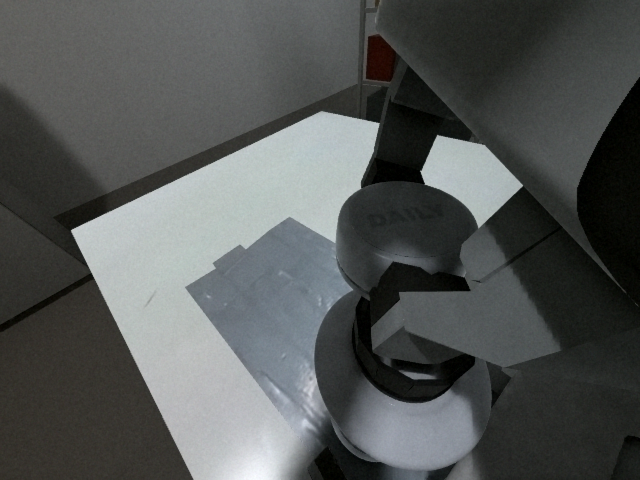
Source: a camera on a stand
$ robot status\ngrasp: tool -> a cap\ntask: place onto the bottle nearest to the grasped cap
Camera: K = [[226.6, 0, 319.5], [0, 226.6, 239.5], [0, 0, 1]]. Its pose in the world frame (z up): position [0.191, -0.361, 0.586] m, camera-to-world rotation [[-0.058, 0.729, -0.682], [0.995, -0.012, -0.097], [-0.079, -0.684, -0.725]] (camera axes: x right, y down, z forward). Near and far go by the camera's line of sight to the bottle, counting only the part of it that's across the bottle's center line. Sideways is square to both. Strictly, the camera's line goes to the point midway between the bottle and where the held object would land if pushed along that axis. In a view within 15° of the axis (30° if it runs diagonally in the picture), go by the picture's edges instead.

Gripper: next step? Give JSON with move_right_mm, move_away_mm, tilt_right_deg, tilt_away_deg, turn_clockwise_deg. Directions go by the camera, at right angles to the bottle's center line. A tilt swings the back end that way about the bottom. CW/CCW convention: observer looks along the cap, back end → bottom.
{"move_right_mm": 11.5, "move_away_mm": -16.6, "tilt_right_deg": 0, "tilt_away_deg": -1, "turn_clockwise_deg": 0}

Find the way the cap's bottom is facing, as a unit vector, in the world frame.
[0.02, -0.01, -1.00]

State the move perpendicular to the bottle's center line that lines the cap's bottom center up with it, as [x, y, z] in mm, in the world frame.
[20.0, 3.1, 0.0]

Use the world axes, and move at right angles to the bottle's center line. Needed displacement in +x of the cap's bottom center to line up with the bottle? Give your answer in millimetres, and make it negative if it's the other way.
20

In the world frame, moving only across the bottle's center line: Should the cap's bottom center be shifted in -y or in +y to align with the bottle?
+y

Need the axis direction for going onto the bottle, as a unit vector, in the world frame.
[0.00, 0.00, -1.00]

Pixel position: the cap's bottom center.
(394,256)

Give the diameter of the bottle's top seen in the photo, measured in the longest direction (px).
133

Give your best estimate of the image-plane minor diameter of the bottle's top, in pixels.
103

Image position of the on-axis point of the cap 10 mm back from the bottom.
(400,235)

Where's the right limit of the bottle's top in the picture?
(479,348)

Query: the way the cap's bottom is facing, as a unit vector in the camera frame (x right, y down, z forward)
[0.07, 0.70, 0.71]

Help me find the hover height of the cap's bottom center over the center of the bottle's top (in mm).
6

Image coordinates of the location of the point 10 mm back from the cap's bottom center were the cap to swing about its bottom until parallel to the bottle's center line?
(399,235)

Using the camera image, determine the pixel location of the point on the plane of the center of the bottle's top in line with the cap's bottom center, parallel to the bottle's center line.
(392,266)
